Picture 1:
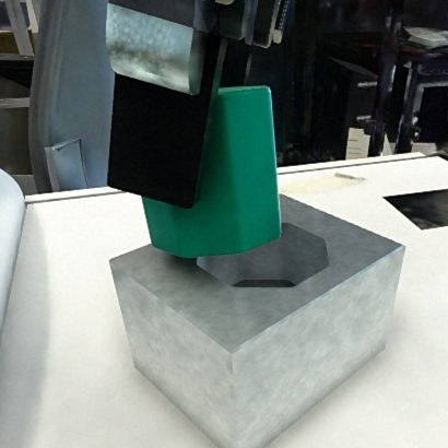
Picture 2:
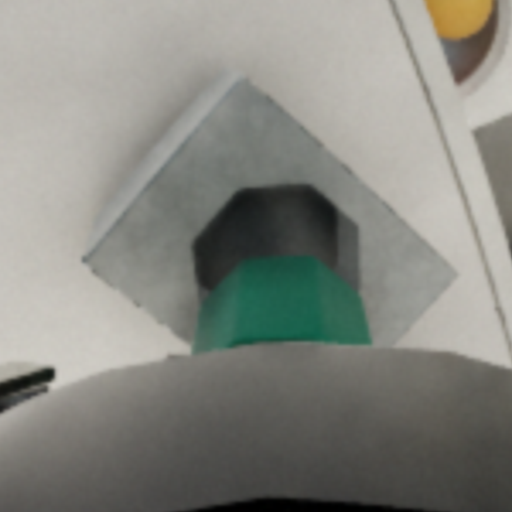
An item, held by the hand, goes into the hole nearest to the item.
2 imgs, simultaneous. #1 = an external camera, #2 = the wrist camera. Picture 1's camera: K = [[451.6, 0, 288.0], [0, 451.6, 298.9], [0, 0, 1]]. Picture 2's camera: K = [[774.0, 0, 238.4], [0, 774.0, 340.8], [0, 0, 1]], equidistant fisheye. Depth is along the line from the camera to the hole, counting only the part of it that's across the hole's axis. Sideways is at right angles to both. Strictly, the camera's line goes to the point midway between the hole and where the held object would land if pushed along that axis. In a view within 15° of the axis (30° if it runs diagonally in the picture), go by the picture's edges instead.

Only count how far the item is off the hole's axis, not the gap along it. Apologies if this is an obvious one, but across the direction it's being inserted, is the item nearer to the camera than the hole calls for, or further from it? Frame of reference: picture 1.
further

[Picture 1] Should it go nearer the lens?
Yes

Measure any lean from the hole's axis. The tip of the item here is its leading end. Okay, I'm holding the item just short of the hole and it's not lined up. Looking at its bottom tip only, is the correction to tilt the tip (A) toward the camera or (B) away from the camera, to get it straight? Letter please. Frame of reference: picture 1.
B

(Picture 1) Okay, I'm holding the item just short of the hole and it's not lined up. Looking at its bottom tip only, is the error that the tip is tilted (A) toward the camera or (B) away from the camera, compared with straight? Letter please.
A

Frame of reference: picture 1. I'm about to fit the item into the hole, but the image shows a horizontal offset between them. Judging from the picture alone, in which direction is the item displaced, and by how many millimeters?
Left, 13.6 mm.

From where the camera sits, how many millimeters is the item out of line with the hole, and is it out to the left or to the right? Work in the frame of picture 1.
13.6 mm, to the left

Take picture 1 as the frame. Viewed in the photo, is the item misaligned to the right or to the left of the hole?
Left

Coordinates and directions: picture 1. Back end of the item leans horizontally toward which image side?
Left

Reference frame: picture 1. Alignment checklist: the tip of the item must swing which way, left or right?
left

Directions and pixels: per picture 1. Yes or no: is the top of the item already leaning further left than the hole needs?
yes
